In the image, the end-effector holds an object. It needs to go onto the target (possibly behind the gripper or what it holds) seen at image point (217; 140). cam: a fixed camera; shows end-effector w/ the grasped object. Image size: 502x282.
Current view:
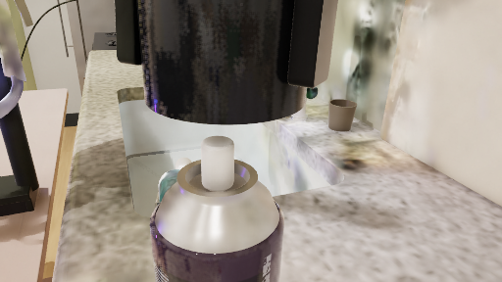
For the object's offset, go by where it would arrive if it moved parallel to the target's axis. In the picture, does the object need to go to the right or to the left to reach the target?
It needs to go to the left.
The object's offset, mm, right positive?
3.1 mm
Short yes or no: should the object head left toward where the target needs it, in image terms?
Yes
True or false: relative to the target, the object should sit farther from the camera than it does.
True
